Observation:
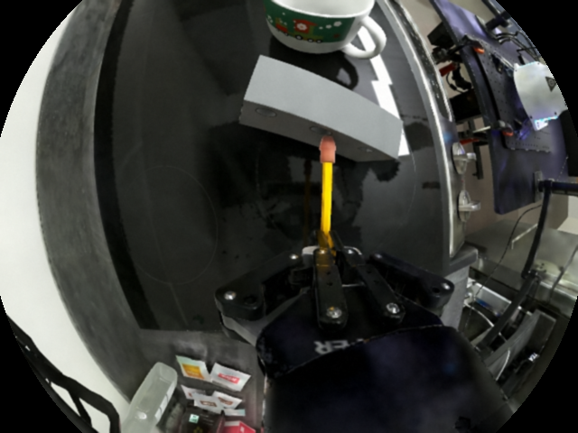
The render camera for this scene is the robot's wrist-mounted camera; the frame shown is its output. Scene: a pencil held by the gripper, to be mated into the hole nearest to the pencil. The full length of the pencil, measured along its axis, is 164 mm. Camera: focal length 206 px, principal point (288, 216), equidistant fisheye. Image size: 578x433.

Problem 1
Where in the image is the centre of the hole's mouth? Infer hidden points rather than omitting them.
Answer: (320, 131)

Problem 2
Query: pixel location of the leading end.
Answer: (327, 136)

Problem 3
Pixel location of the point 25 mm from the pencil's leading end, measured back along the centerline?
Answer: (327, 166)

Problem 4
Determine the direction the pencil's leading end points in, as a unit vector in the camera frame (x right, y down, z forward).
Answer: [0.02, -0.99, -0.12]

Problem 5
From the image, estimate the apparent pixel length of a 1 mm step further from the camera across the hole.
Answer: 0.4

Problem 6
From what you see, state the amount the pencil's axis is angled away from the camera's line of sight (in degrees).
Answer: 75

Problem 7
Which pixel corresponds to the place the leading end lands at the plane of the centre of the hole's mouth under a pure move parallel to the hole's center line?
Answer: (328, 133)

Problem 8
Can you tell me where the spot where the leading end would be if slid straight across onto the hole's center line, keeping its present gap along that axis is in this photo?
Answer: (320, 133)

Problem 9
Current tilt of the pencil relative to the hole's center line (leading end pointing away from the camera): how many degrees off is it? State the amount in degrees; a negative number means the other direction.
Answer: -1

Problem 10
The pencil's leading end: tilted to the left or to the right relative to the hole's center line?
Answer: left

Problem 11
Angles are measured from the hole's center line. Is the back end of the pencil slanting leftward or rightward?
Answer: It slants rightward.

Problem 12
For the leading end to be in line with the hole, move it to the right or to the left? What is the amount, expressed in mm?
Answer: 6.4 mm left

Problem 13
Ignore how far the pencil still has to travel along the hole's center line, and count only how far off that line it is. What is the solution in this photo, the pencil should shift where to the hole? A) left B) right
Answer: A

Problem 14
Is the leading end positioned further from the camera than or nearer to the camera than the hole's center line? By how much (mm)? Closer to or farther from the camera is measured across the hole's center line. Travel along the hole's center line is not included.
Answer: Unclear from this view: somewhere between 2.0 mm nearer and 10.0 mm further. I'd look again from closer, or from another side.

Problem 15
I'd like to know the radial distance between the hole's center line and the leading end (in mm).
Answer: 6.8
